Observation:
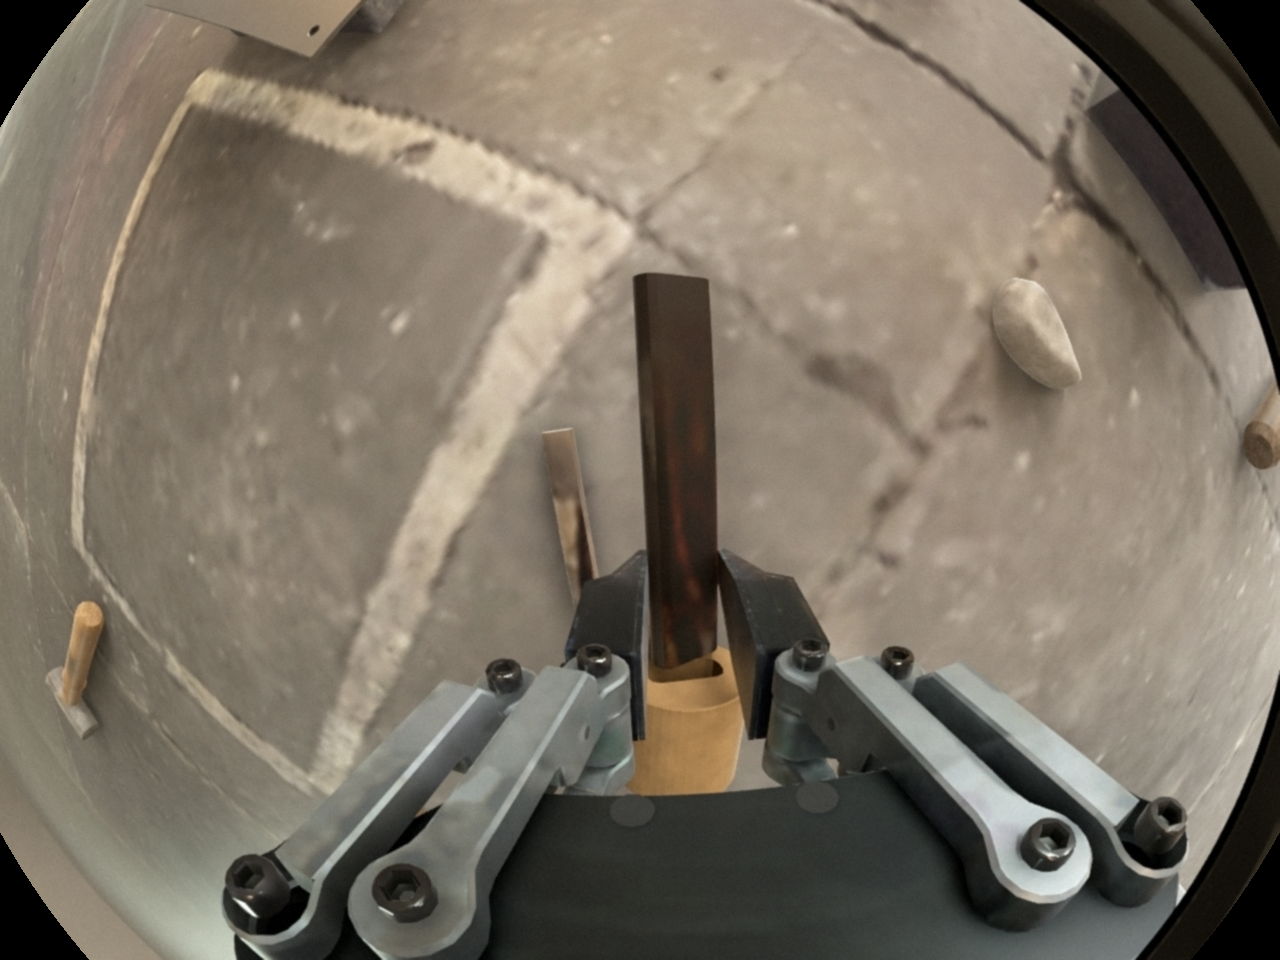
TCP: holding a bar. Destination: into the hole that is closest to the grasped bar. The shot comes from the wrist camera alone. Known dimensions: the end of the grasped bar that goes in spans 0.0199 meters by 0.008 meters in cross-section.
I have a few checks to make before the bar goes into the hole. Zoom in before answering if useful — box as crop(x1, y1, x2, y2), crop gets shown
crop(470, 360, 880, 770)
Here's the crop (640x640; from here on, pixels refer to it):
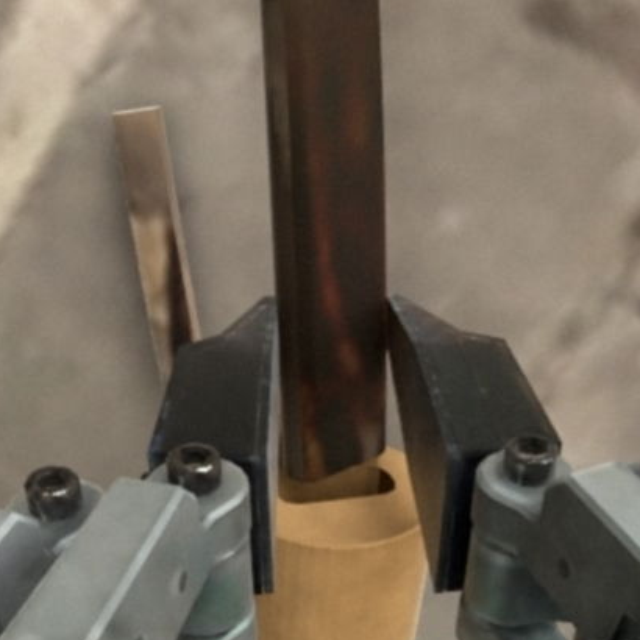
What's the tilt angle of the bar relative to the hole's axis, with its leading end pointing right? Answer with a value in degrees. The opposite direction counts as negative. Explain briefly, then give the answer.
Leading end at (335, 459)
50 mm back along its center line: (329, 188)
If it were straight, that would be at (355, 187)
The difference has a component of 25.6 px left
At about 6.22 px/mm, that's 25.6 / 6.22 = 4.1 mm
Its rear end leans asin(4.1 / 50) = 5° that way, so its leading end points right
=> 5
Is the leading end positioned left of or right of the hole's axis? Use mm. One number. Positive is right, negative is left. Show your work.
Leading end at (335, 459), hole at (334, 484)
Gap along the axis ≈ 2.3 mm
Pushed straight in, it lands at (334, 470)
Its miss has a component of 1.2 px left
Scale that way ≈ 5.59 px/mm
Offset = 1.2 / 5.59 = 0.2 mm
=> -0.2
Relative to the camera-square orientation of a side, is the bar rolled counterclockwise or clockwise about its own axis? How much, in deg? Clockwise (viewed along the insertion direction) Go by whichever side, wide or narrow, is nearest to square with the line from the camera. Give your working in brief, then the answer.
Across its leading end, its midline runs from (289, 477) to (378, 442)
Square to the camera, that would run from (280, 460) to (390, 458)
So it's rolled about 36° counterclockwise
=> Counterclockwise, 36 degrees
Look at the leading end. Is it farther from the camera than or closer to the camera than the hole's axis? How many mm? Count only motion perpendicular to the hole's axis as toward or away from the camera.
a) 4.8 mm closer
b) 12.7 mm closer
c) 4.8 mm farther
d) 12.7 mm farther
c
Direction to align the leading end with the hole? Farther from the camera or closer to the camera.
Closer
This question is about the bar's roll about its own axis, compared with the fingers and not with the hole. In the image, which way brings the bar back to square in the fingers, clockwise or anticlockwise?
clockwise
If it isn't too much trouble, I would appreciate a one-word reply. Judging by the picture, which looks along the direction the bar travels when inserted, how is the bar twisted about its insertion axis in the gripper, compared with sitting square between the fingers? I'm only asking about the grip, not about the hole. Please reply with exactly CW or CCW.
CCW
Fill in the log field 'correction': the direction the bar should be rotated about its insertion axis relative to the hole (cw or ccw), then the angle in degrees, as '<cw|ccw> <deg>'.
cw 19
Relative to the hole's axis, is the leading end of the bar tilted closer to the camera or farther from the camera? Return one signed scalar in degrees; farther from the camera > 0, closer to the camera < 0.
2
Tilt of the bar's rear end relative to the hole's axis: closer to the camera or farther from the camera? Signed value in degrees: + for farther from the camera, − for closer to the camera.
-2
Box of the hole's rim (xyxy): [272, 466, 395, 503]
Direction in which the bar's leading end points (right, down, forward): [0.05, 0.98, 0.20]
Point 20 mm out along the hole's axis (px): (343, 383)
